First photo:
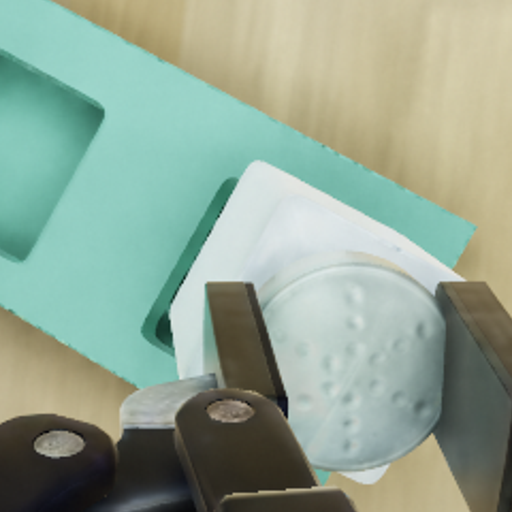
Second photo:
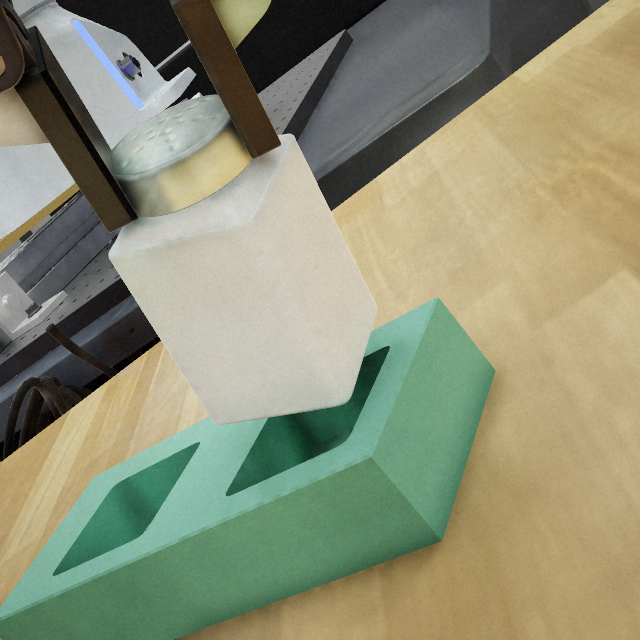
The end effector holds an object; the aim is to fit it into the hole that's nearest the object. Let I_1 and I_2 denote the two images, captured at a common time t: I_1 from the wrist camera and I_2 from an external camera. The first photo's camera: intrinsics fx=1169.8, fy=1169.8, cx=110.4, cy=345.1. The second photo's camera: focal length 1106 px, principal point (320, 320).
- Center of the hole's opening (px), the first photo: (263, 300)

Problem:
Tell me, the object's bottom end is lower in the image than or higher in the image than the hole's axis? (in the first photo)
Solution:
Higher

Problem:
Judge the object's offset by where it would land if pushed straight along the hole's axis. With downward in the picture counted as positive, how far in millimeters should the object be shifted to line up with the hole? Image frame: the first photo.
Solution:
+3.7 mm

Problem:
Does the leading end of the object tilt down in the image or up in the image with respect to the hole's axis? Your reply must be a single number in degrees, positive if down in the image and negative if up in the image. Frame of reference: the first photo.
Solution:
-15

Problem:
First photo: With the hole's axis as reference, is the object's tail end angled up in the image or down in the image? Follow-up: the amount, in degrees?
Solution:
Down, 15°
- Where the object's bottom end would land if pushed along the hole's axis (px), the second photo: (326, 399)
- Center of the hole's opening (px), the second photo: (308, 419)

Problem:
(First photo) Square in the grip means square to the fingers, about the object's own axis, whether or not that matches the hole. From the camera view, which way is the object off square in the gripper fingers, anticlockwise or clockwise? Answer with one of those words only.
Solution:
clockwise

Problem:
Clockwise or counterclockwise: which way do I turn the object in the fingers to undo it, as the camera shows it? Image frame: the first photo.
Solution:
counterclockwise
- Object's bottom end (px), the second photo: (299, 367)
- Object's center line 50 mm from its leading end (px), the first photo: (332, 344)
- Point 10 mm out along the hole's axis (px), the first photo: (258, 298)
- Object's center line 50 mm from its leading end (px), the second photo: (202, 194)
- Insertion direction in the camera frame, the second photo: [0.61, 0.74, 0.27]
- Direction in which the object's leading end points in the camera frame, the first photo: [0.01, -0.25, 0.97]
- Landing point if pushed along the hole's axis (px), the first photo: (292, 282)

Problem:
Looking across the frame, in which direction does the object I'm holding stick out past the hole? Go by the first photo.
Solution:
To the right.

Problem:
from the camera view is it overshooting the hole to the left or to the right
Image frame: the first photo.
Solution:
to the right
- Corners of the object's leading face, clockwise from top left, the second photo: (254, 332), (382, 307), (352, 408), (212, 430)
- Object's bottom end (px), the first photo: (288, 278)

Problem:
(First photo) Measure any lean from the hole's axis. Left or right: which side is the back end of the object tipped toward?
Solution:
Right

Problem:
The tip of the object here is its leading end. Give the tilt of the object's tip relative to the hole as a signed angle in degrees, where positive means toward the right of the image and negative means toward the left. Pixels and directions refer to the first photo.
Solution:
-11°
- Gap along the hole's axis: 10.4 mm
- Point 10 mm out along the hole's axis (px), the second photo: (282, 388)

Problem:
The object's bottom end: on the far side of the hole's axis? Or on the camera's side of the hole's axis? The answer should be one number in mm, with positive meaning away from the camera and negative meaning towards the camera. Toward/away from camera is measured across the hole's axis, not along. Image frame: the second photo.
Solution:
2.8

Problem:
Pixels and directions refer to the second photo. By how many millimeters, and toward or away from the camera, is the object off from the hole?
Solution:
2.8 mm away from the camera.
